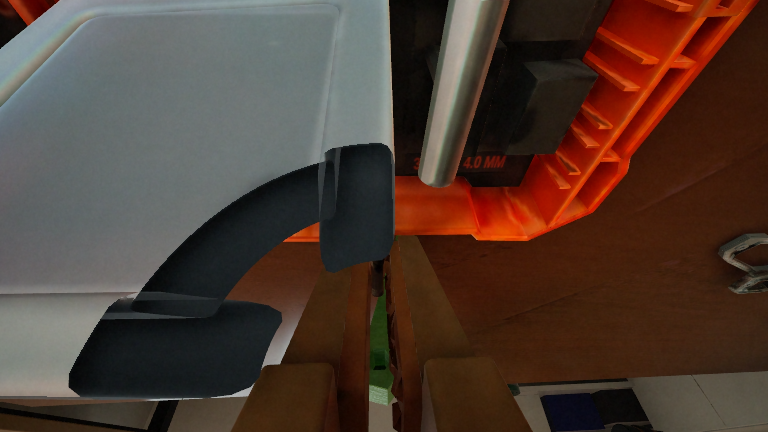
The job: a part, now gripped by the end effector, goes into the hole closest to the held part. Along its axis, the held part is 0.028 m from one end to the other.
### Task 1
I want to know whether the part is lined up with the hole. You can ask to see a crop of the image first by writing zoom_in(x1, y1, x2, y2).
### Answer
zoom_in(300, 260, 450, 410)
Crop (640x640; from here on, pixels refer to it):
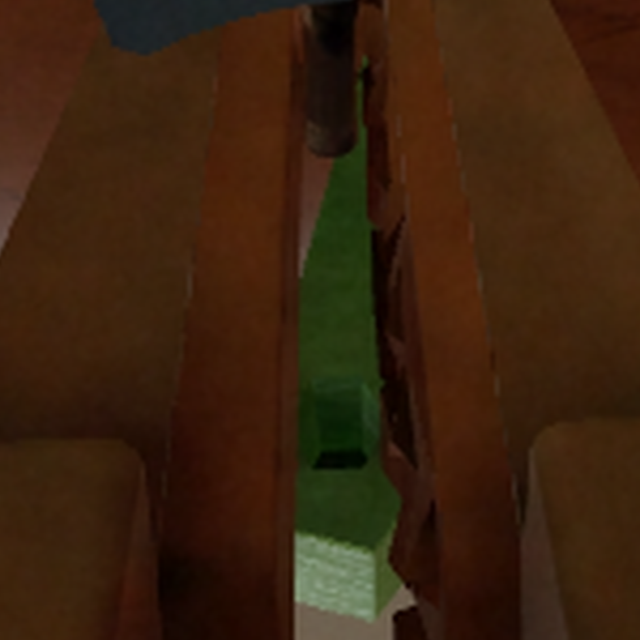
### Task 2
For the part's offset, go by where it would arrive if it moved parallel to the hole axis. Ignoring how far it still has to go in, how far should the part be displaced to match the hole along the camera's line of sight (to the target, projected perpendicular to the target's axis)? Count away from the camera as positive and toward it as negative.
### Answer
-8 mm
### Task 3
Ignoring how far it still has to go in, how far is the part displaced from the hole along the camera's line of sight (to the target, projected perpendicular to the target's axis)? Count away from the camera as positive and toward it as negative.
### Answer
+8 mm
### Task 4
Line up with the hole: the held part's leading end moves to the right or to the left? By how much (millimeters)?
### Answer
1 mm left
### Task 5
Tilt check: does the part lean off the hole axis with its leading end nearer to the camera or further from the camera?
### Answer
Nearer
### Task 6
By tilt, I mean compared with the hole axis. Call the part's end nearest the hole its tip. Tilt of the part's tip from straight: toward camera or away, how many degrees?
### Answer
Toward, 24.5°
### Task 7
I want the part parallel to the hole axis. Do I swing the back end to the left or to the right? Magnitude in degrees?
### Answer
2.1° left
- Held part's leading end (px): (331, 144)
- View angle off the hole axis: 15.1°
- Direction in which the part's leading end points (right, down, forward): [0.01, 0.92, 0.40]
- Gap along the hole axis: 19 mm
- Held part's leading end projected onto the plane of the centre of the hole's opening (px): (339, 280)
